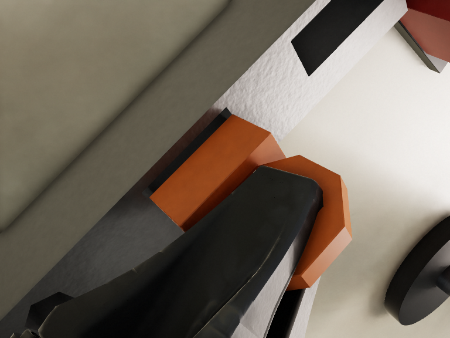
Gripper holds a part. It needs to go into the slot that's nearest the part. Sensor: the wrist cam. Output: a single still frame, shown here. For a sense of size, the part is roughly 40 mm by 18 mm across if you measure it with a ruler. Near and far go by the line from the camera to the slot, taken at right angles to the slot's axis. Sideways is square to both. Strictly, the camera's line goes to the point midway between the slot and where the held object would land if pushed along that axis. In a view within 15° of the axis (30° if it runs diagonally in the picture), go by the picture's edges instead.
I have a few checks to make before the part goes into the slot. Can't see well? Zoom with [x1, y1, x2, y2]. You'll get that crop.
[110, 58, 390, 338]
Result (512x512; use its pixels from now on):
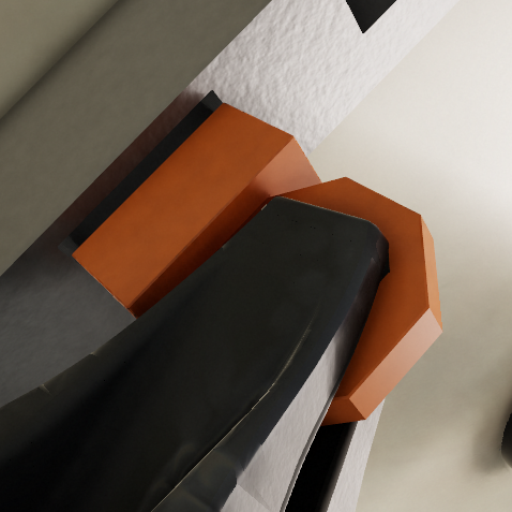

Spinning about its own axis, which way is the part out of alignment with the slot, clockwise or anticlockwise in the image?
It's out clockwise.

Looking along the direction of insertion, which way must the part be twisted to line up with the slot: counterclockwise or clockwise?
counterclockwise

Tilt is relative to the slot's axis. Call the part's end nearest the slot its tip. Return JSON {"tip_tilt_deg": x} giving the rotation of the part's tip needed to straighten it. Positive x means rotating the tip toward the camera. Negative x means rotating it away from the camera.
{"tip_tilt_deg": 7}

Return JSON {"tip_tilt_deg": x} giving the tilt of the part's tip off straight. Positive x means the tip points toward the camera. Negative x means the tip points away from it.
{"tip_tilt_deg": -7}

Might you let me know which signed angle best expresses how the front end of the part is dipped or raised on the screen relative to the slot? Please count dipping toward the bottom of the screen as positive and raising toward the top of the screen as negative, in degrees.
+6°

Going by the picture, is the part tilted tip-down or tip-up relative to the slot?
tip-down
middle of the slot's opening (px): (160, 193)
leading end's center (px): (173, 205)
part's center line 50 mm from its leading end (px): (352, 332)
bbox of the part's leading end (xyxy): [70, 101, 264, 307]
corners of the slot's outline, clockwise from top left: (212, 89), (255, 144), (113, 290), (56, 247)
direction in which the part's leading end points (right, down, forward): [-0.55, -0.36, 0.75]
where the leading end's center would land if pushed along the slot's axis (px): (160, 193)
